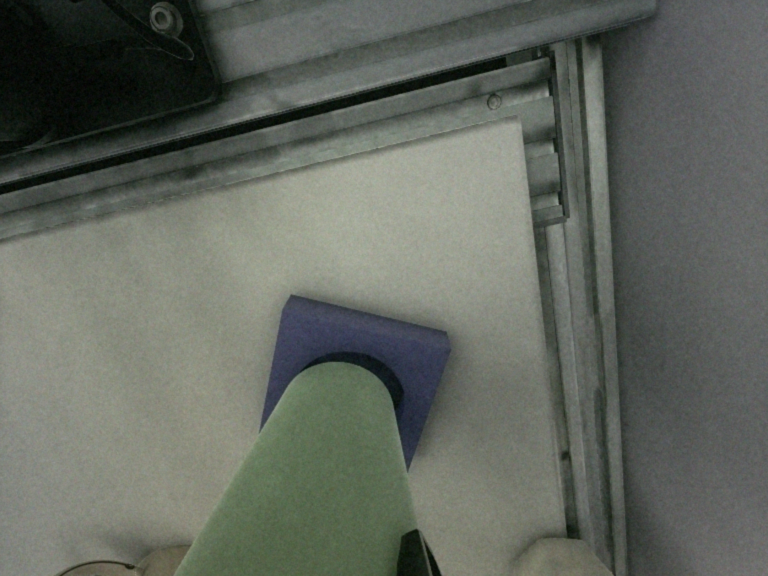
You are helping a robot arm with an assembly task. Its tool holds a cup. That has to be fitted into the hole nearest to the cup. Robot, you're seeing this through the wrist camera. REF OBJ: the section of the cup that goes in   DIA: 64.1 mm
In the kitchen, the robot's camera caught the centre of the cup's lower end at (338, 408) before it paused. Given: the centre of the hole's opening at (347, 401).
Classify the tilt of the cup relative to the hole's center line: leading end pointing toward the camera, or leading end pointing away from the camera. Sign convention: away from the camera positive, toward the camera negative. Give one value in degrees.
0
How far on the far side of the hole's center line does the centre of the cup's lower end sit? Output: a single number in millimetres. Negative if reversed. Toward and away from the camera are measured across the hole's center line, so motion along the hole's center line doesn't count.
-8
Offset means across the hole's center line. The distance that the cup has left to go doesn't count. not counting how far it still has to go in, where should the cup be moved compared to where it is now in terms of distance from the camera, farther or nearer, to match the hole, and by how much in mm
farther, 8 mm
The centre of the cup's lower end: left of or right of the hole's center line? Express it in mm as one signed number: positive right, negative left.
-5
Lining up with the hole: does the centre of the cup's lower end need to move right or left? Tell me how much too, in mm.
5 mm right
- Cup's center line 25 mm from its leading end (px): (332, 438)
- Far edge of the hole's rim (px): (340, 447)
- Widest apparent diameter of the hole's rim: 114 px
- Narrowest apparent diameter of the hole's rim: 95 px
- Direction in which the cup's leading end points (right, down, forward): [0.01, -0.35, 0.94]
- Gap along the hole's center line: 18 mm
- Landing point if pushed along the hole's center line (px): (341, 389)
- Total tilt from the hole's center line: 0°
